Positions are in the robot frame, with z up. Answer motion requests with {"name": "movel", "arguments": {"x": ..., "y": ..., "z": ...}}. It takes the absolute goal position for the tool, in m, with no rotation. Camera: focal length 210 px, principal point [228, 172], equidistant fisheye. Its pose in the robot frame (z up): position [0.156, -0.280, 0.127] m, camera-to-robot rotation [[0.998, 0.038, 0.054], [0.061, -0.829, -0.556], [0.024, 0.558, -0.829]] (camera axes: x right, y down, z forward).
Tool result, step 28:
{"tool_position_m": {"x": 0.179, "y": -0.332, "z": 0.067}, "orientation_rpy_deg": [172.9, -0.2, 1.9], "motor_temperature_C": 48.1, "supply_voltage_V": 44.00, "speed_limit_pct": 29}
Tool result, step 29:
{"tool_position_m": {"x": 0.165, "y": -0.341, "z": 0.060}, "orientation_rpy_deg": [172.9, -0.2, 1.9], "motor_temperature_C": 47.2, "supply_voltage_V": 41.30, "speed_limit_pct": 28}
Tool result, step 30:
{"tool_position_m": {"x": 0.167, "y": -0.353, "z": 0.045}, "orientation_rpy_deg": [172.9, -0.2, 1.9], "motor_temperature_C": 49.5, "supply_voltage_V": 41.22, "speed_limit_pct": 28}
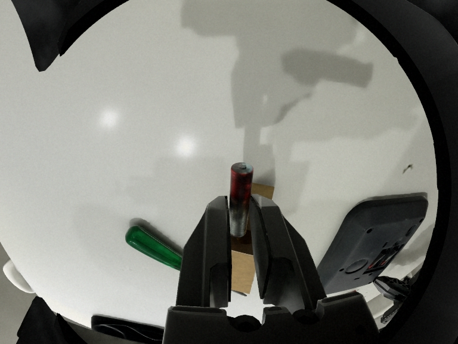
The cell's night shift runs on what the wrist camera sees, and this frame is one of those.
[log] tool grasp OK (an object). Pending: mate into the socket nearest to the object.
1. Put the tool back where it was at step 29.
{"name": "movel", "arguments": {"x": 0.165, "y": -0.341, "z": 0.060}}

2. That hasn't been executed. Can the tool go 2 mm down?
{"name": "movel", "arguments": {"x": 0.167, "y": -0.353, "z": 0.043}}

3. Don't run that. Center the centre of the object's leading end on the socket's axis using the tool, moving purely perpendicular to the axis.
{"name": "movel", "arguments": {"x": 0.172, "y": -0.353, "z": 0.048}}
